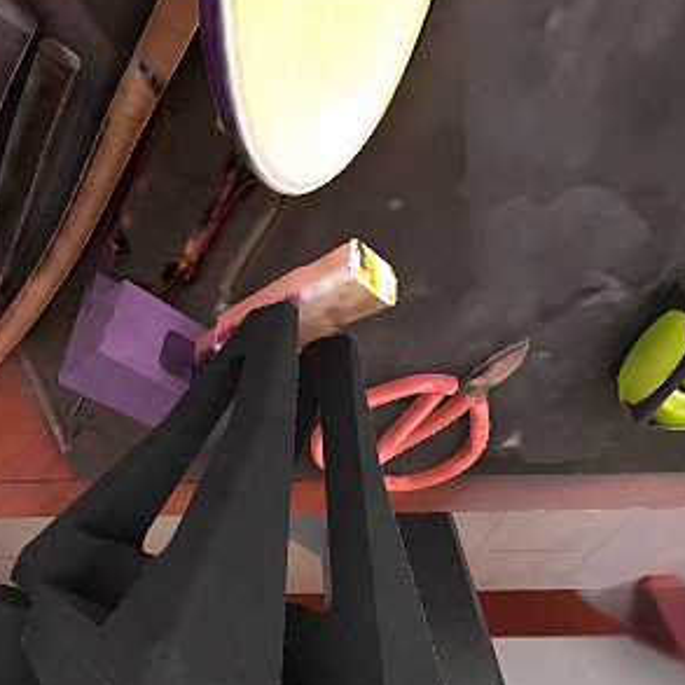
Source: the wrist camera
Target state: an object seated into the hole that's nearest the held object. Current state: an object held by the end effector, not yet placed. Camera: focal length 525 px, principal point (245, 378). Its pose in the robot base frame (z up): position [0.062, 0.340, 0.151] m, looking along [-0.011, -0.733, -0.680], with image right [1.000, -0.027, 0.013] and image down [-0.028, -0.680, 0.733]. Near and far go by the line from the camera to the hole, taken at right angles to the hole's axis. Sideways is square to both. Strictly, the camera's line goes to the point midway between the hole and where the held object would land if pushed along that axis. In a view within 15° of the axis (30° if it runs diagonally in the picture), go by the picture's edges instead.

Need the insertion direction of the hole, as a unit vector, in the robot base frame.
[-0.65, -0.71, -0.28]
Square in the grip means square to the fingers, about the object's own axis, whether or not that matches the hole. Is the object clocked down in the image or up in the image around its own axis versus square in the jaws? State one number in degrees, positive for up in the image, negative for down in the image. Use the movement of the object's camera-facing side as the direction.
-1.2
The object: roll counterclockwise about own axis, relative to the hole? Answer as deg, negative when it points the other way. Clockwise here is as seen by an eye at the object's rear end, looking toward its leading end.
2.5
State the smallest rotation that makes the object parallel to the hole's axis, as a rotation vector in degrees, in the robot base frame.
[-1, 1, 0]
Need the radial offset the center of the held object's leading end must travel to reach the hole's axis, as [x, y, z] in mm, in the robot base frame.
[-5.0, 2.9, 4.2]
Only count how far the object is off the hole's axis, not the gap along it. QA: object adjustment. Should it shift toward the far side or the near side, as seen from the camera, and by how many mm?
Near side, 7 mm
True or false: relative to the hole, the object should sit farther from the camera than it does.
False
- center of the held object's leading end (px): (210, 355)
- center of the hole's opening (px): (188, 360)
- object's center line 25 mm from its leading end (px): (267, 325)
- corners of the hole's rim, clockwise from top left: (168, 326), (218, 356), (209, 394), (156, 366)
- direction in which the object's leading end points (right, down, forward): [-0.63, 0.27, 0.73]
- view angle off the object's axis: 41.1°
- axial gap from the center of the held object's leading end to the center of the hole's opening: 2 mm
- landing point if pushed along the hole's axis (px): (207, 357)
